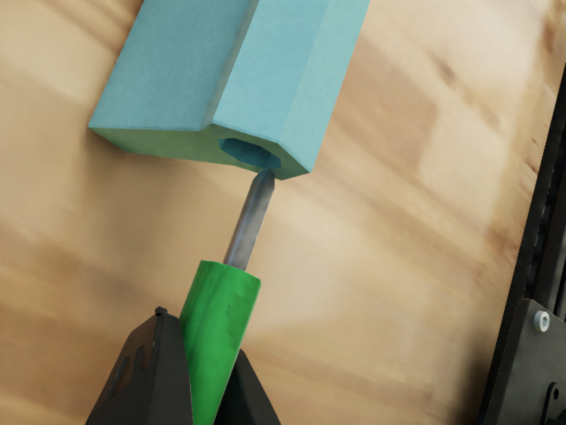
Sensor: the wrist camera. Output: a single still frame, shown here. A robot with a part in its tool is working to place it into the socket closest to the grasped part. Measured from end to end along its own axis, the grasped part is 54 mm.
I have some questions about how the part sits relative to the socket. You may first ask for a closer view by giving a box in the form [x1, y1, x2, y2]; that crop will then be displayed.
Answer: [120, 80, 440, 400]
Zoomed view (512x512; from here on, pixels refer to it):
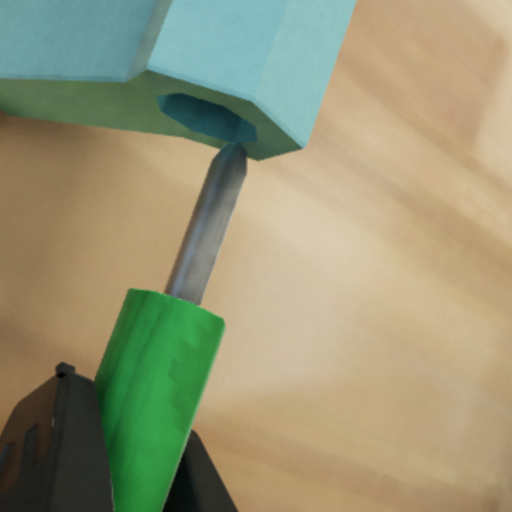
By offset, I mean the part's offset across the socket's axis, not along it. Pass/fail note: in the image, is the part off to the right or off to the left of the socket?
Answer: Off to the right
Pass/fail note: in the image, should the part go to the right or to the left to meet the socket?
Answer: To the left
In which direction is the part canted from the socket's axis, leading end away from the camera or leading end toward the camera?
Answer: away
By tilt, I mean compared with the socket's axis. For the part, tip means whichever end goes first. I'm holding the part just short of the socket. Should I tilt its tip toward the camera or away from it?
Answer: Toward the camera.
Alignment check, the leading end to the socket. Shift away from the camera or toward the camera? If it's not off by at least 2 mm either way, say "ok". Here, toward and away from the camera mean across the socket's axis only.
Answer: toward
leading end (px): (236, 147)
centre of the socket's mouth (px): (207, 119)
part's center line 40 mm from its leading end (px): (133, 431)
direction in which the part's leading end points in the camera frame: [0.32, -0.91, 0.27]
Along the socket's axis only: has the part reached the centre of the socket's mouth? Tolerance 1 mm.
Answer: yes
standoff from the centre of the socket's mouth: 0.6 mm
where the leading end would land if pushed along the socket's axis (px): (238, 142)
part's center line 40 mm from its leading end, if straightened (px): (133, 431)
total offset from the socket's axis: 7.2 mm
